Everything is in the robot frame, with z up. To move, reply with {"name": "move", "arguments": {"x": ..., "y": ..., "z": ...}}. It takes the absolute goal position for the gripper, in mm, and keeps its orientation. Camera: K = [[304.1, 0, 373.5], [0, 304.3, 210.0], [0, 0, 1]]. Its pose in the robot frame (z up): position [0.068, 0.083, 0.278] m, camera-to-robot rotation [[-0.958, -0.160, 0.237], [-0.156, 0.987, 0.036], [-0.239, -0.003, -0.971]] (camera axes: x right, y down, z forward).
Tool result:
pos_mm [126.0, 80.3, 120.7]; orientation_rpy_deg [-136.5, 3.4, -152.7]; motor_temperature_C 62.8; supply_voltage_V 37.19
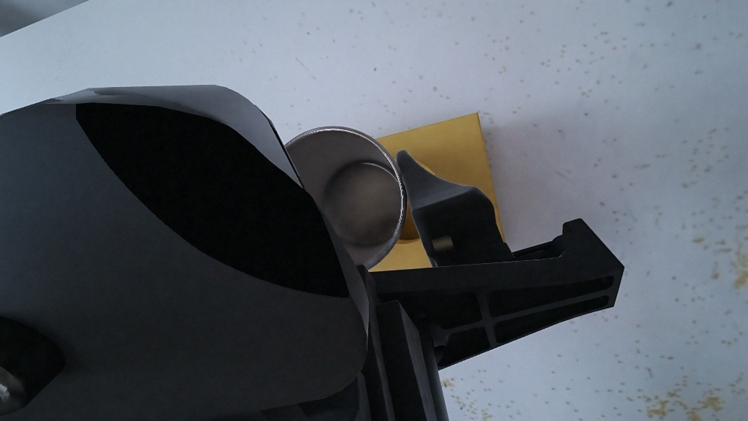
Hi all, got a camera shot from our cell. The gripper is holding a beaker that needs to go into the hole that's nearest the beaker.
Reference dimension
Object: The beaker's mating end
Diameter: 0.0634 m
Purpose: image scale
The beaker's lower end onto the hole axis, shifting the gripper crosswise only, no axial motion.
{"name": "move", "arguments": {"x": 104.3, "y": 74.8, "z": 120.7}}
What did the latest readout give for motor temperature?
62.8 C
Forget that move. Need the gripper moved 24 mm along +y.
{"name": "move", "arguments": {"x": 126.0, "y": 104.3, "z": 120.7}}
